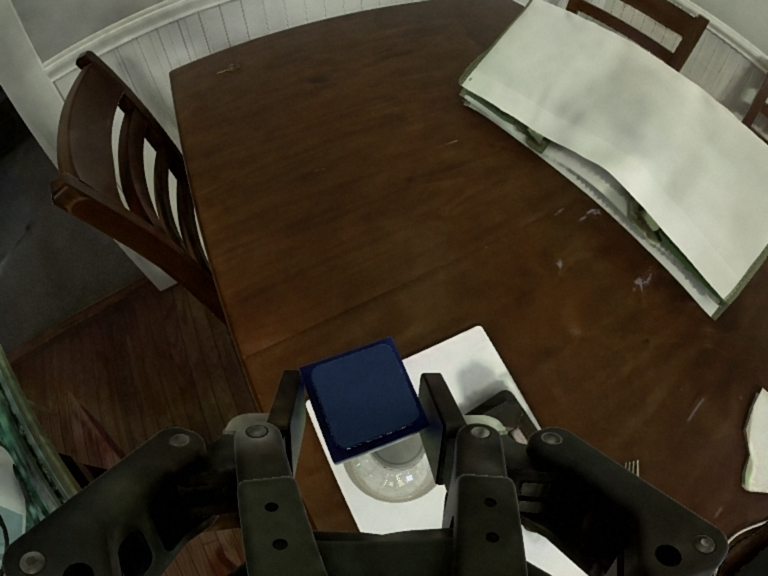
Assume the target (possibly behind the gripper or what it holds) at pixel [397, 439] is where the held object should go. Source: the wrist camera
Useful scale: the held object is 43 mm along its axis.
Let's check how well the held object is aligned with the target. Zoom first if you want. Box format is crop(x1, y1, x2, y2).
crop(250, 310, 450, 510)
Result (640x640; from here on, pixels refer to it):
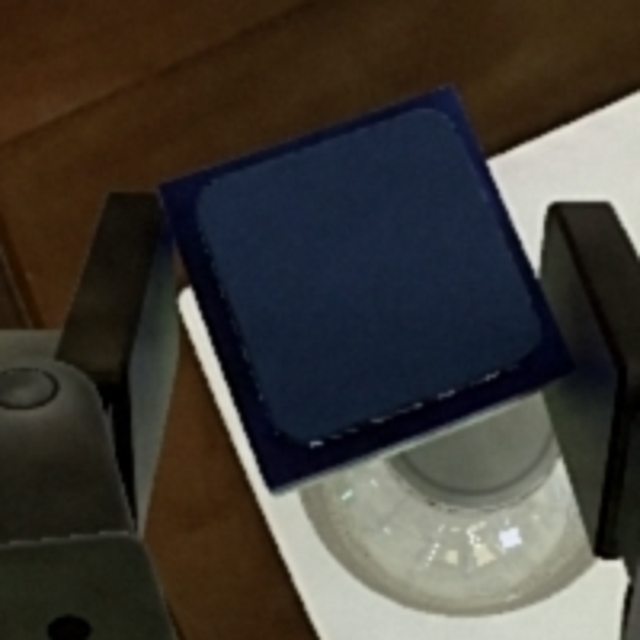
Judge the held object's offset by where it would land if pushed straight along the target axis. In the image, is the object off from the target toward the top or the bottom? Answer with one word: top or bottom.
top
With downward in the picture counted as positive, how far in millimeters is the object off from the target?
-6.4 mm
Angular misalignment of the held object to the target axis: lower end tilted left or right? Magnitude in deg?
Left, 7°
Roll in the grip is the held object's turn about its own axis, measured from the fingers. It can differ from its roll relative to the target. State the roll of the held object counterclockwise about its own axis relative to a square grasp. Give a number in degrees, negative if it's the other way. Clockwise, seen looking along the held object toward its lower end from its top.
21
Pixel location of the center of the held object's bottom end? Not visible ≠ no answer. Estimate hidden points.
(347, 337)
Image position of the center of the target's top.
(472, 412)
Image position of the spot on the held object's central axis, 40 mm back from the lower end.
(365, 276)
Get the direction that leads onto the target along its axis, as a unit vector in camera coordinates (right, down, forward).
[0.01, 0.49, 0.87]
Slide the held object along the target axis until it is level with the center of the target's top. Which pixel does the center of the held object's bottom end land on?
(360, 369)
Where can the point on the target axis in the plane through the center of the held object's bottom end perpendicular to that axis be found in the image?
(476, 387)
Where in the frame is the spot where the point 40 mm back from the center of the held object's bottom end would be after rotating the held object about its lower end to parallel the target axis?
(315, 260)
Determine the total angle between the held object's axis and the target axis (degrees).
7°
